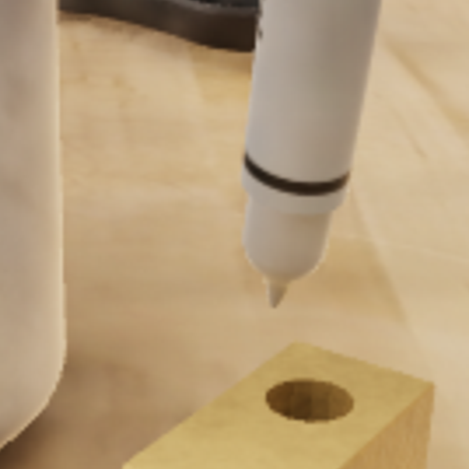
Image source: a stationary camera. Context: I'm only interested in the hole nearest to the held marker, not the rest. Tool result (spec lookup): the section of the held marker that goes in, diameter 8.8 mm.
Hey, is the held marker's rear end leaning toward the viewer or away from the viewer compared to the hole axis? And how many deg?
toward, 13 degrees

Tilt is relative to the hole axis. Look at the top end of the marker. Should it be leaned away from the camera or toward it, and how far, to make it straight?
Away from the camera, 13 degrees

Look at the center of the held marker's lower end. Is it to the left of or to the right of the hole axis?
left

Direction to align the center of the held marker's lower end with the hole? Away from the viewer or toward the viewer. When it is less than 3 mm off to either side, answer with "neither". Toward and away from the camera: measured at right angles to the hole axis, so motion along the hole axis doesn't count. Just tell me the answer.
toward

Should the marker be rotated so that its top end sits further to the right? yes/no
no

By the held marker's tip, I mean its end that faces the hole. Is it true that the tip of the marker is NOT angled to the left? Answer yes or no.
no

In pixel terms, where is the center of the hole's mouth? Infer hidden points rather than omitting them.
(309, 400)

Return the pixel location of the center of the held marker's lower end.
(273, 305)

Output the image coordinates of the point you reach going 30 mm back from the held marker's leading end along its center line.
(316, 40)

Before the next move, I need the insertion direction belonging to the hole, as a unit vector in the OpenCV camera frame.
[-0.07, 0.85, 0.53]

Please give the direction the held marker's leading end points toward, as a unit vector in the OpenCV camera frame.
[-0.16, 0.70, 0.69]

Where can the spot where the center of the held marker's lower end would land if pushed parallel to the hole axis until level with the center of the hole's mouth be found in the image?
(270, 373)

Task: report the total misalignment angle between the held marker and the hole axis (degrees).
13 degrees
